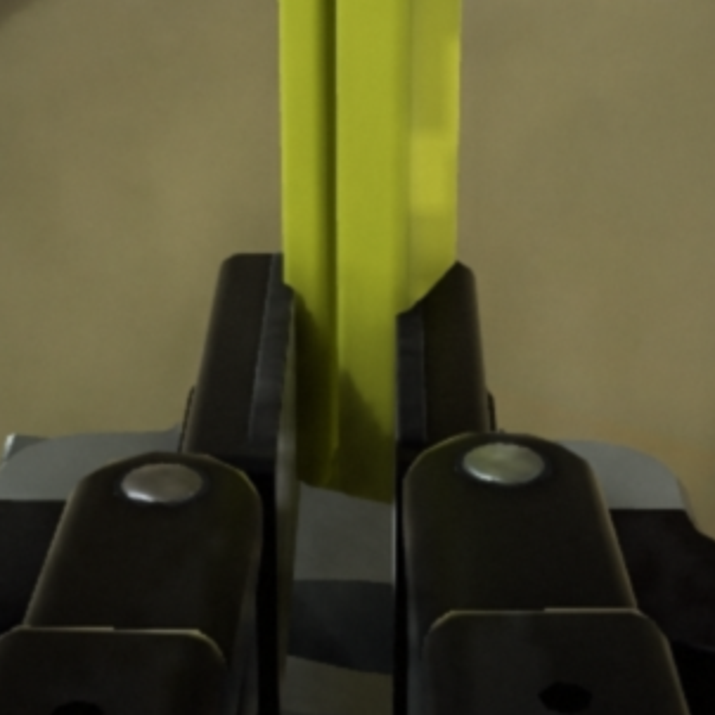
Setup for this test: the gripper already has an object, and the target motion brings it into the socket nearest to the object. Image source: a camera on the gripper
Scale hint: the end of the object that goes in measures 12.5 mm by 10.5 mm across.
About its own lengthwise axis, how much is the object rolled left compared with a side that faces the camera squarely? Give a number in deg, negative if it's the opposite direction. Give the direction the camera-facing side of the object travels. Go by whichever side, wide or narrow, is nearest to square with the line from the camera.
21
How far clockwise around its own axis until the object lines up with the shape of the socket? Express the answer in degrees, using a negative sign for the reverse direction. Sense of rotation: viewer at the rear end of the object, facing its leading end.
-21
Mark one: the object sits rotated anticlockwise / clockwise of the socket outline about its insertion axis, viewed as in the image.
clockwise
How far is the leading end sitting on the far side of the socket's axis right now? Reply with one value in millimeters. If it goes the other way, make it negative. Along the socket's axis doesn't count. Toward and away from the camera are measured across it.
1
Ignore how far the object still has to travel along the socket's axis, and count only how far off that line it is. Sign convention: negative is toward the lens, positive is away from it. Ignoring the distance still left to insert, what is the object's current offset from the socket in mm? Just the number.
1
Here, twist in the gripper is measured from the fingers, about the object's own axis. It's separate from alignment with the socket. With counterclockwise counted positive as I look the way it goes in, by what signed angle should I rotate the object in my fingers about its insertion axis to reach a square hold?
20°
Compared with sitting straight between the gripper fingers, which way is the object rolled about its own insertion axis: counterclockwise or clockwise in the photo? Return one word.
clockwise
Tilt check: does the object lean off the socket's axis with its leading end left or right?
right
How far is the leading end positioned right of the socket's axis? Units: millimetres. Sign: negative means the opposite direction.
0
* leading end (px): x=367, y=474
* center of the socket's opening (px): x=349, y=622
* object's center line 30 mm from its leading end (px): x=368, y=125
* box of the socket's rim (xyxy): [279, 579, 419, 676]
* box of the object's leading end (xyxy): [289, 436, 447, 518]
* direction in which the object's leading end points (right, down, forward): [0.01, 0.91, 0.42]
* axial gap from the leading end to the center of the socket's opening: 14 mm
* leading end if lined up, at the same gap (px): x=371, y=479
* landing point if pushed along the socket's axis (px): x=346, y=617
